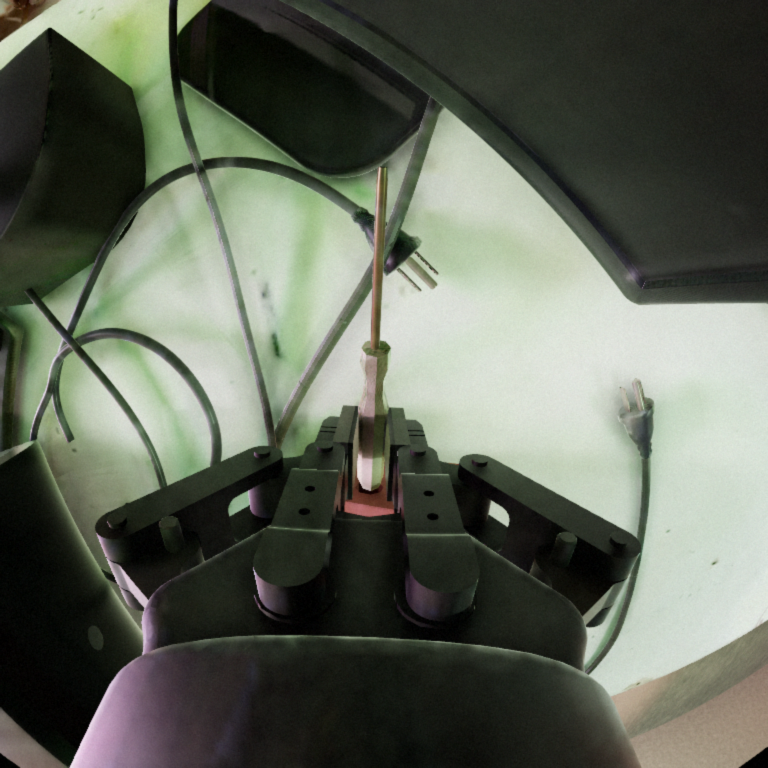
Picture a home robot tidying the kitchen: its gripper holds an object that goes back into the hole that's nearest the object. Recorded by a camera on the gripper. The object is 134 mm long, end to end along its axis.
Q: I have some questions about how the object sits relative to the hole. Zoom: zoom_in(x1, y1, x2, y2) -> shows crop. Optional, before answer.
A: zoom_in(310, 390, 430, 510)
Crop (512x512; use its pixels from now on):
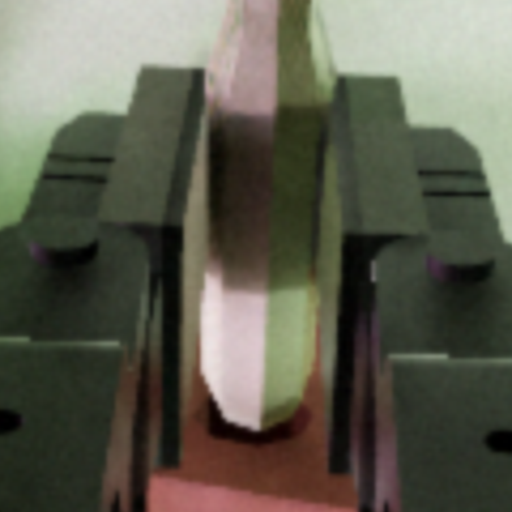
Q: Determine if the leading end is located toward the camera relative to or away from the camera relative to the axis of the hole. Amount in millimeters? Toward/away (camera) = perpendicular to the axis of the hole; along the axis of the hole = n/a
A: 0 mm
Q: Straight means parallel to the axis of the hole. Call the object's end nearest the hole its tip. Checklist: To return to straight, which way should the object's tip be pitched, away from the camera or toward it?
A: The tip should be pitched 28.7° toward the camera.
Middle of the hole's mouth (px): x=252, y=415
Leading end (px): x=256, y=390
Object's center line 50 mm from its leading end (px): x=266, y=60
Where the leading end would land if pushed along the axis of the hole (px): x=256, y=415
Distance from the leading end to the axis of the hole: 0 mm
